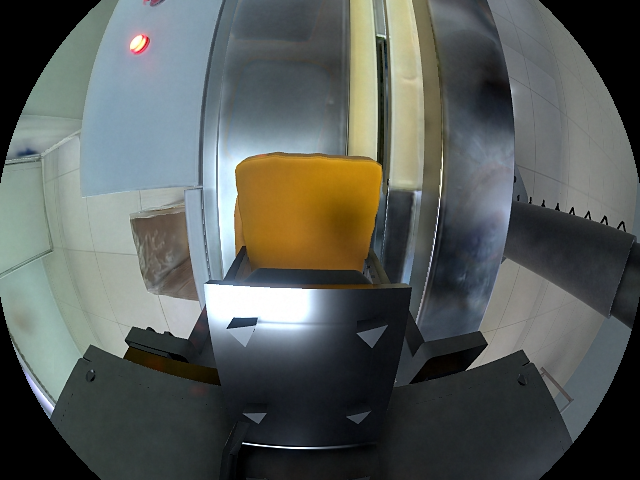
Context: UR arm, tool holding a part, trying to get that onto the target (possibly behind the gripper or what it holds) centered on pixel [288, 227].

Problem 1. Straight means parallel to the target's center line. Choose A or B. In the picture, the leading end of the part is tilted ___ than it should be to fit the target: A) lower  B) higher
B

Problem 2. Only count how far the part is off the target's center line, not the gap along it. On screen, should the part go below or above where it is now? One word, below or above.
below

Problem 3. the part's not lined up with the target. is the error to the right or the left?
to the right

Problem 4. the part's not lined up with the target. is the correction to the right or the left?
to the left
